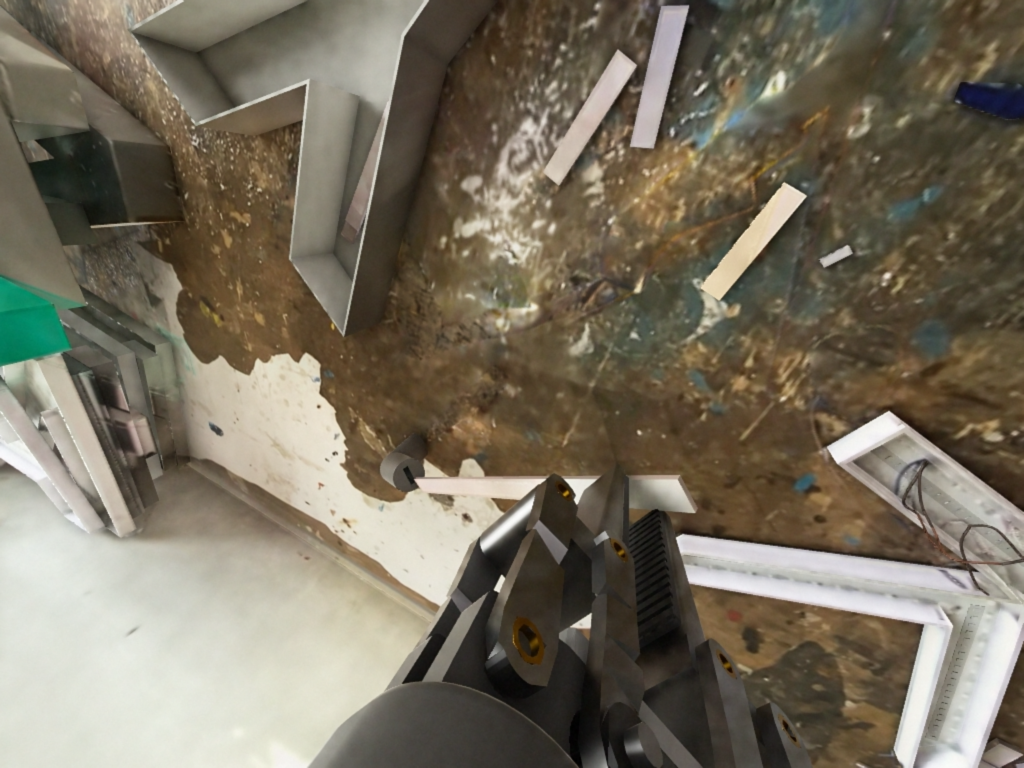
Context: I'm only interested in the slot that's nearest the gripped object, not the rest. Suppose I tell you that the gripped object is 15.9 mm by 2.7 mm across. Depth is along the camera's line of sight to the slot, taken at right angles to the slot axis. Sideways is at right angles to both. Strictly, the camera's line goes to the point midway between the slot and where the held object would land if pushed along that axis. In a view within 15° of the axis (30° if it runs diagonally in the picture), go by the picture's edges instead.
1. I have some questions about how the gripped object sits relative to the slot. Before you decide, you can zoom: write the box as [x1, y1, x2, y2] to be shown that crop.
[360, 450, 460, 550]
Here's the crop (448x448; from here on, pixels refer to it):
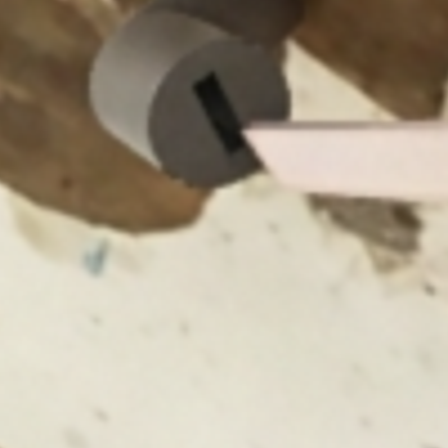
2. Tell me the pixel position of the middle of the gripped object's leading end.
[267, 156]
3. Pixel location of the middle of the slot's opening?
[221, 114]
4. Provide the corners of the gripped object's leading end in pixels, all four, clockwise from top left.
[242, 129], [252, 121], [292, 182], [282, 190]
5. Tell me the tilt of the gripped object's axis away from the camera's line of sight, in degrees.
22
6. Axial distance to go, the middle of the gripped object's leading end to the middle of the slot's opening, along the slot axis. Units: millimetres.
Unclear from this far: roughly 7 to 47 mm. A closer look would help.
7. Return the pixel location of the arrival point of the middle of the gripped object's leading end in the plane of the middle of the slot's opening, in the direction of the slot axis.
[241, 140]
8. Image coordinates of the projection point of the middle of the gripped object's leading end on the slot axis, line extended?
[246, 128]
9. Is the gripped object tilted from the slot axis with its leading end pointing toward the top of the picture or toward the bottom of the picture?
down
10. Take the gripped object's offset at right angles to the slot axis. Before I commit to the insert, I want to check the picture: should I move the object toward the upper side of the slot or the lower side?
Move it toward the upper side in the picture.
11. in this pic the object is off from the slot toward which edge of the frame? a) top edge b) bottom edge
b
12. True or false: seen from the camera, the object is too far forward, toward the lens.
False
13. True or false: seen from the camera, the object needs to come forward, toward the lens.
True
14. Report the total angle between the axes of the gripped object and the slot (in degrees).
11
